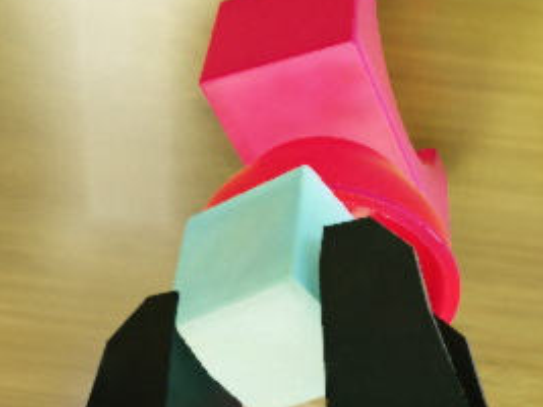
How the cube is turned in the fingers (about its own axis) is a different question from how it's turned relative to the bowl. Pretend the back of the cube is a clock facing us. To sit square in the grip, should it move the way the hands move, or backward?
It should move the way the hands move, 12.4°.
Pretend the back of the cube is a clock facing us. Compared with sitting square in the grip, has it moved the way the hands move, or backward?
It has moved backward, 12.4°.
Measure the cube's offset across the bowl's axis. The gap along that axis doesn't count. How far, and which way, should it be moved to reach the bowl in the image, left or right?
5.7 mm right
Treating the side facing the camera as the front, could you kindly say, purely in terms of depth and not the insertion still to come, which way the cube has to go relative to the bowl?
Toward the back
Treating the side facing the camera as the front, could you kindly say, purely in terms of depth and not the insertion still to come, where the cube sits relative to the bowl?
In front of it
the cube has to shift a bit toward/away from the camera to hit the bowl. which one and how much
away, 13.5 mm
